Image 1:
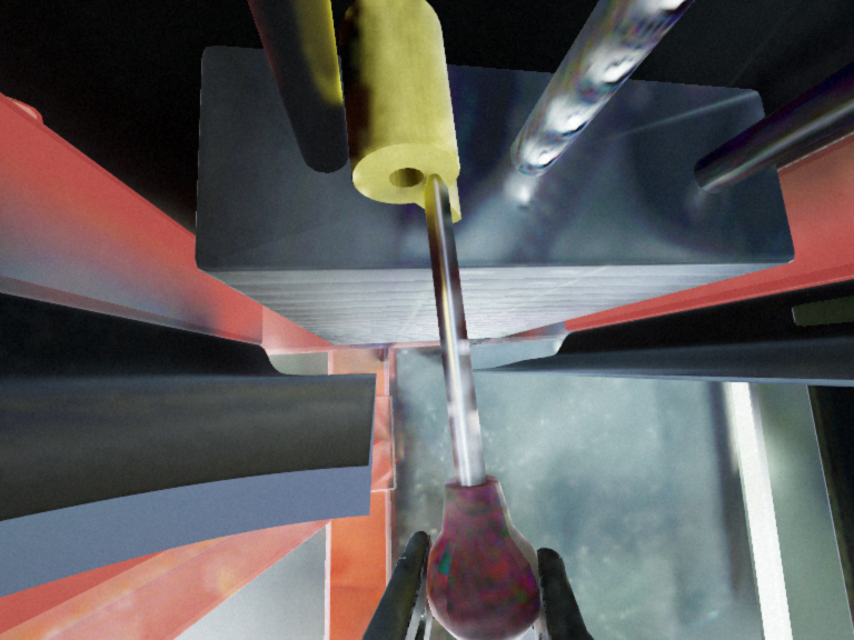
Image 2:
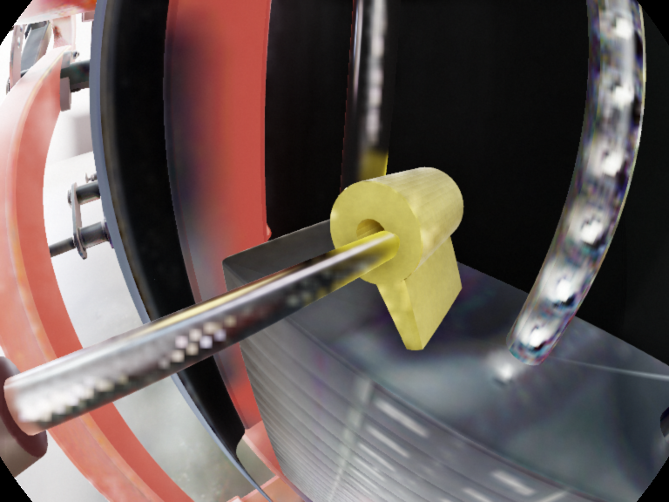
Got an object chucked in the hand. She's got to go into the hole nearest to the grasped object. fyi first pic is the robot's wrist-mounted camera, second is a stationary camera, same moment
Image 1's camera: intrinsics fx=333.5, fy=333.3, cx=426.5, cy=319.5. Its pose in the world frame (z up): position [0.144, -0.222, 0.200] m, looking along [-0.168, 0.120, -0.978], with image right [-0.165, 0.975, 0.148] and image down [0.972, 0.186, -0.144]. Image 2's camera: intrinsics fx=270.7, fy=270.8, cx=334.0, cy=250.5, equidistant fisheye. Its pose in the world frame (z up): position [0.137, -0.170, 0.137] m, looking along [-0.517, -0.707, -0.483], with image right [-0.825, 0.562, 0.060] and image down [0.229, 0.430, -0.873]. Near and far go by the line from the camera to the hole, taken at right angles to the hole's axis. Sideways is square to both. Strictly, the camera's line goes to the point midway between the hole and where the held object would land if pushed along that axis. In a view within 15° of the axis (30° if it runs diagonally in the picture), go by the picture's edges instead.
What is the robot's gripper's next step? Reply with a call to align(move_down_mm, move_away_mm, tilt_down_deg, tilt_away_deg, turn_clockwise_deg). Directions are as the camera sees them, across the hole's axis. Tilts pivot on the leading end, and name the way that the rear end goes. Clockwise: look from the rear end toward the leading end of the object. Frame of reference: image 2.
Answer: align(-4.7, 7.2, 4, 3, 0)
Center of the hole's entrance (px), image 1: (406, 178)
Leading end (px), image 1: (433, 177)
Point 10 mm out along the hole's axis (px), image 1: (409, 207)
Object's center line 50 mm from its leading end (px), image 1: (453, 333)
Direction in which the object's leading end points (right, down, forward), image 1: [-0.10, -0.97, 0.21]
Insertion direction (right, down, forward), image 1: [-0.11, -0.99, 0.13]
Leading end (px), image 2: (394, 240)
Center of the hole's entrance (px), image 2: (371, 236)
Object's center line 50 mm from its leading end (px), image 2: (240, 313)
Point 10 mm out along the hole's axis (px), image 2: (352, 246)
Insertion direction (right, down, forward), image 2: [0.64, -0.34, 0.69]
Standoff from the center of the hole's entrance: 1 mm
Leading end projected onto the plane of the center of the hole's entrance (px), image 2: (395, 239)
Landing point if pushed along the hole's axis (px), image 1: (433, 174)
